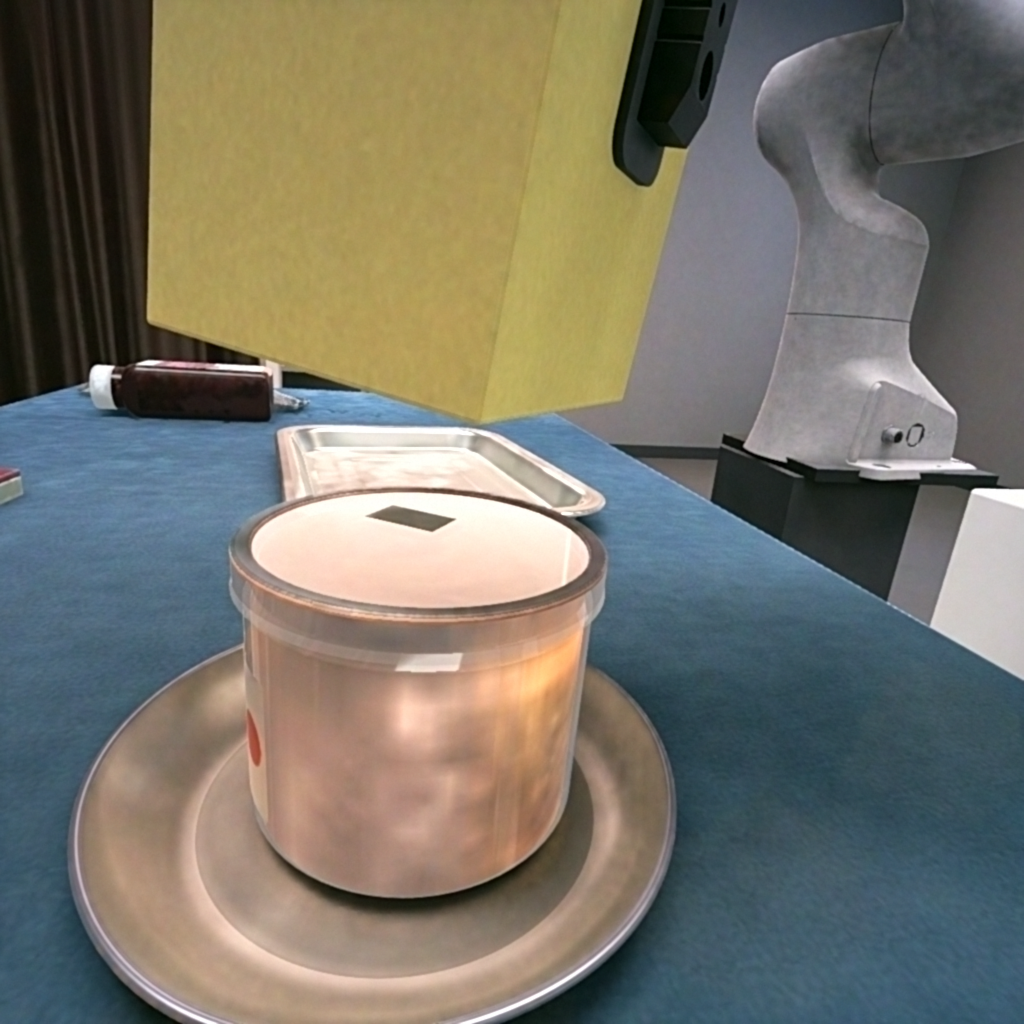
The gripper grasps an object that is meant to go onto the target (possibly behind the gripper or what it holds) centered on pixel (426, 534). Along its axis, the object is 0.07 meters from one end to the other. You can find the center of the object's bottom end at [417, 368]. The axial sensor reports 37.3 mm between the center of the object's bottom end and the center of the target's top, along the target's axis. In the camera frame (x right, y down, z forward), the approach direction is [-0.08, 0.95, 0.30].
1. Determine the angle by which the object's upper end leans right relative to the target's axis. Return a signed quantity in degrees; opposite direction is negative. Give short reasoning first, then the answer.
Lower end at [417, 368]
50 mm back along its center line: [459, 92]
If it were straight, that would be at [427, 89]
The difference has a component of 33.0 px right
At about 5.58 px/mm, that's 33.0 / 5.58 = 5.9 mm
Its upper end leans asin(5.9 / 50) = 7° that way, so its lower end points left
Answer: +7
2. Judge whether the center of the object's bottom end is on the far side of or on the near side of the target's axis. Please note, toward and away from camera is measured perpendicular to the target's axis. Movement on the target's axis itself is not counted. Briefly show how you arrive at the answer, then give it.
Lower end at [417, 368], target at [426, 534]
Gap along the axis ≈ 37.3 mm
Pushed straight on, it lands at [410, 538]
Its miss has a component of 4.6 px to the near side
Scale that way ≈ 1.5 px/mm
Offset = 4.6 / 1.5 = 3.1 mm
Answer: Near side
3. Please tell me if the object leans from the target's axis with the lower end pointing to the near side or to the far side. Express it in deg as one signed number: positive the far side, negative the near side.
+2
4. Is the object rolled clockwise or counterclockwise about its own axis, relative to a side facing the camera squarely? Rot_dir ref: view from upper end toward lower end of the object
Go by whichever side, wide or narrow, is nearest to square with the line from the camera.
Clockwise
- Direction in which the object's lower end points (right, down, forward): [-0.20, 0.93, 0.32]
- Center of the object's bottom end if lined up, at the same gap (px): [434, 368]
